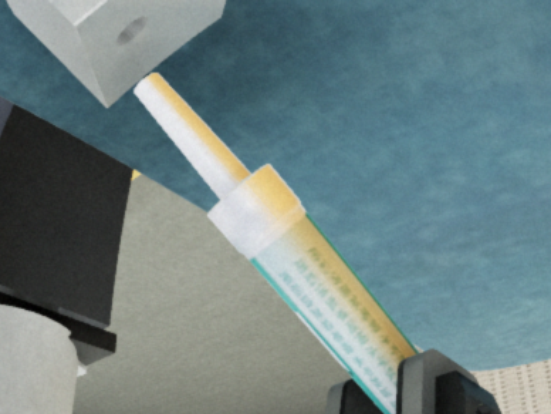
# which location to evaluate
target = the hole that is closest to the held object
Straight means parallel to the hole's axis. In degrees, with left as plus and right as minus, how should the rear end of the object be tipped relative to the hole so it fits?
-3°

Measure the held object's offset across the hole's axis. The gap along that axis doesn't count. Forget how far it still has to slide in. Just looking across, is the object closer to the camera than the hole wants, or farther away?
closer

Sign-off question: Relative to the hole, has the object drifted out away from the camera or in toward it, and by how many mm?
In toward the camera, 4.3 mm

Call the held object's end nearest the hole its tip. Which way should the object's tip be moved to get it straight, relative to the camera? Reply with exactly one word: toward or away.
toward

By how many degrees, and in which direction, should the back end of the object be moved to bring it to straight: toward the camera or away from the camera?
3°, away from the camera

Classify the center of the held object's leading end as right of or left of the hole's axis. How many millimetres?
5.3 mm left

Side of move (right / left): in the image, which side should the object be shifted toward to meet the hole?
Right
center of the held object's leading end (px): x=145, y=82
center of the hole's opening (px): x=131, y=31
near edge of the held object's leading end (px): x=142, y=79
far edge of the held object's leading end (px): x=149, y=85
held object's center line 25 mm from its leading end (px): x=221, y=170
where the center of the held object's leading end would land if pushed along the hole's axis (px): x=107, y=44
